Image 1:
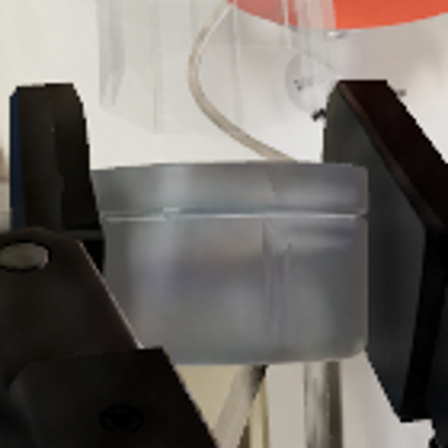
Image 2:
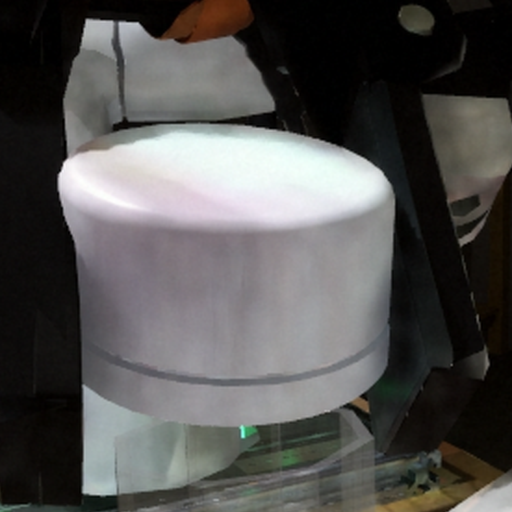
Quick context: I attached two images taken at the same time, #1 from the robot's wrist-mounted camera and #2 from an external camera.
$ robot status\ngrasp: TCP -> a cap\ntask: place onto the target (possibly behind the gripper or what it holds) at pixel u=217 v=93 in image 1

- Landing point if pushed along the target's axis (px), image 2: (237, 433)
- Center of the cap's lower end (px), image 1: (220, 172)
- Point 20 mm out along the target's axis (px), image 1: (227, 271)
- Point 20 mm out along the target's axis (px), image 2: (236, 249)
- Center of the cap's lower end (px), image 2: (233, 345)
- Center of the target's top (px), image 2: (244, 437)
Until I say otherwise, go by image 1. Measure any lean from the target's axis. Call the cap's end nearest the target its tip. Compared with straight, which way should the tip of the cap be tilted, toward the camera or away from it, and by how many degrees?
Away from the camera, 16°
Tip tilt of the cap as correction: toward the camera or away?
As correction, the tip should be tilted 16° away from the camera.
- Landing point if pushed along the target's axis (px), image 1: (215, 87)
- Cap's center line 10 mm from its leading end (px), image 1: (222, 268)
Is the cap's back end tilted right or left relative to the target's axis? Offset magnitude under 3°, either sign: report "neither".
neither
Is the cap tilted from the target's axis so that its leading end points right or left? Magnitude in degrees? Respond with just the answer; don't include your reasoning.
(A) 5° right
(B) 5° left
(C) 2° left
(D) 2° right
D
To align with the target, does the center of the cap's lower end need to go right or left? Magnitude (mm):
Right, 0.2 mm
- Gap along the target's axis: 9.7 mm
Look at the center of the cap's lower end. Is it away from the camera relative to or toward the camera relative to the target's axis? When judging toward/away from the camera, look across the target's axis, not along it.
Toward
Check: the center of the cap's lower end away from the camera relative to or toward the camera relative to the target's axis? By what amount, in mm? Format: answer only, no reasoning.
Toward, 1.5 mm
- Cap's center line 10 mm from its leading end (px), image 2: (234, 257)
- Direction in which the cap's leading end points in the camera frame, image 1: [0.00, -0.99, 0.11]
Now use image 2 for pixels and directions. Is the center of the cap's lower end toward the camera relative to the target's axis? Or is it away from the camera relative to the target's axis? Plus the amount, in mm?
Away, 1.4 mm
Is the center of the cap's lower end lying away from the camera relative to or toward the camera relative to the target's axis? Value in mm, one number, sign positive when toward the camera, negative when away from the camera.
-1.4
